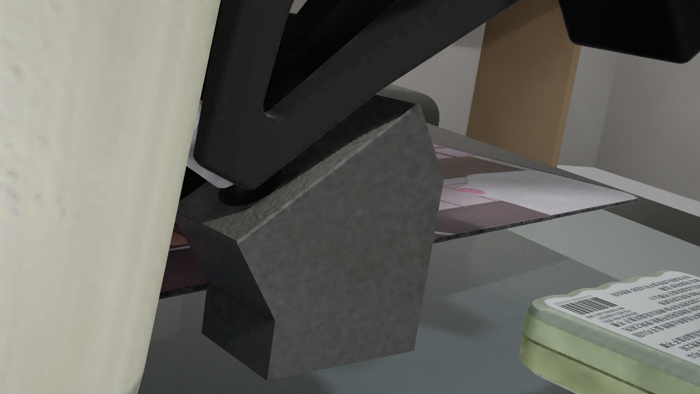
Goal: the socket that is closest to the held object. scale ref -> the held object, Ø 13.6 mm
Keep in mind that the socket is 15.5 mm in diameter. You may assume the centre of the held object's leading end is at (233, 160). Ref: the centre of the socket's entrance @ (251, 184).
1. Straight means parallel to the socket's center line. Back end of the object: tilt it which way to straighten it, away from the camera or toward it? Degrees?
Away from the camera, 9°
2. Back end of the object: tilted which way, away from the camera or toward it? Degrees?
Toward the camera, 9°
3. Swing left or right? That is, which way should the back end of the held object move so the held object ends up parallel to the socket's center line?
right
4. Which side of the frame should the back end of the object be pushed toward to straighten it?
Right
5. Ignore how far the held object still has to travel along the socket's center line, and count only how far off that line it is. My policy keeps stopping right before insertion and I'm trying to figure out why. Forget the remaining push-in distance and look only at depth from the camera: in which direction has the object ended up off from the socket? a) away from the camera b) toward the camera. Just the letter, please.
b
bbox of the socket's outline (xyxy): [218, 163, 284, 206]
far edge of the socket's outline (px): (244, 169)
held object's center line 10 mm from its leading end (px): (198, 135)
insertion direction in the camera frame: [0.31, 0.79, 0.52]
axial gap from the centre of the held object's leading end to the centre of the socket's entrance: 7.8 mm
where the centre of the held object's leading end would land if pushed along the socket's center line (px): (247, 189)
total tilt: 27 deg
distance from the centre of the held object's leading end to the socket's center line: 2.0 mm
